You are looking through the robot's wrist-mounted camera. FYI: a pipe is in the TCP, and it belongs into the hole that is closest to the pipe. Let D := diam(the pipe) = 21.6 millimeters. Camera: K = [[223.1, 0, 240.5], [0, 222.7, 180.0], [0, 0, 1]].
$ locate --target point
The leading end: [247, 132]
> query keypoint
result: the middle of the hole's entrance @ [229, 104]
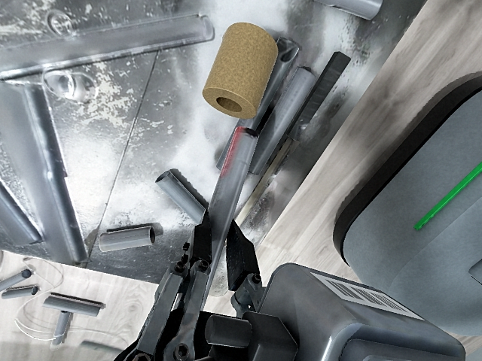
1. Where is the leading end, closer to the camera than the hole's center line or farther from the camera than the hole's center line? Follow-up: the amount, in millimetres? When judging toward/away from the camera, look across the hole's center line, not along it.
7 mm farther
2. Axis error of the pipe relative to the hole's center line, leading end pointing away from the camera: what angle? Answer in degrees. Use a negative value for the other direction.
6
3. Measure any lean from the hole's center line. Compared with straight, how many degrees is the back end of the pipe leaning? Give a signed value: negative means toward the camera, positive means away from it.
-6°
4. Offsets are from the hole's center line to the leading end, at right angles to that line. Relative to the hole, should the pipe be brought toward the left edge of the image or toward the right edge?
It should be brought toward the left edge.
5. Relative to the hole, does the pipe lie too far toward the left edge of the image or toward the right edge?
It lies too far toward the right edge.
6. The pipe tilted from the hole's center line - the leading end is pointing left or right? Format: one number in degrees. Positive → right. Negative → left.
-1
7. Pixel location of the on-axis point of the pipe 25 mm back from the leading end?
[238, 158]
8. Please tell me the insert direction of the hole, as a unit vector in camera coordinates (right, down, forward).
[0.34, -0.94, 0.10]
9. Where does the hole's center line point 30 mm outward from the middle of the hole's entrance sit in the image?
[216, 137]
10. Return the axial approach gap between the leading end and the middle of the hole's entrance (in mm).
15
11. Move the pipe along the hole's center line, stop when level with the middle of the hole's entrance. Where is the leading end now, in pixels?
[252, 117]
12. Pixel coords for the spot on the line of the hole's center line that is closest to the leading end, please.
[223, 120]
